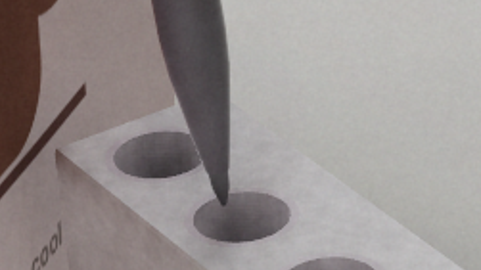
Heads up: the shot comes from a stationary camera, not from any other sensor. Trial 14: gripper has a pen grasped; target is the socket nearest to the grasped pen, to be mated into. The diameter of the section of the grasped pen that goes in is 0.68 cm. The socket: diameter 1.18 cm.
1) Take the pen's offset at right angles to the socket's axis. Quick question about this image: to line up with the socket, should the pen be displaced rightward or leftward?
It should be displaced rightward.

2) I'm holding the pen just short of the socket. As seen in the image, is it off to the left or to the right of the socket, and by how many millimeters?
To the left, 2.0 mm

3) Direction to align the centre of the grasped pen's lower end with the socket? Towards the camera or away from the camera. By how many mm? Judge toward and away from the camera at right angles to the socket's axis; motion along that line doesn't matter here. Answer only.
3.3 mm towards

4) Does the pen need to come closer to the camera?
Yes.
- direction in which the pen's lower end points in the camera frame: [0.15, 0.87, 0.47]

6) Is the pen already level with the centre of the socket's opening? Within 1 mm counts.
yes
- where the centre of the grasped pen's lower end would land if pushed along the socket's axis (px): (224, 204)
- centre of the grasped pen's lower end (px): (224, 204)
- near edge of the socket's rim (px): (244, 242)
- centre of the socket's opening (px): (241, 216)
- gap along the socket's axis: 0.0 mm
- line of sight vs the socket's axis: 59.2°
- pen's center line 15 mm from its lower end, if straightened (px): (213, 97)

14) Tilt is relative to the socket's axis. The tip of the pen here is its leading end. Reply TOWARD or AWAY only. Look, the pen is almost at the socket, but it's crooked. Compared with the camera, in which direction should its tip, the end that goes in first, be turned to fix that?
AWAY

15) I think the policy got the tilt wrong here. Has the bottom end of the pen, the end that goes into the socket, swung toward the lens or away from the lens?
toward

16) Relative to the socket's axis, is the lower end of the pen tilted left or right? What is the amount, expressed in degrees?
4.1° right

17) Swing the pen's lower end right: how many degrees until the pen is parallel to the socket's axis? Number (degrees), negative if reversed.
-4.1
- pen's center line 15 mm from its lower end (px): (204, 96)
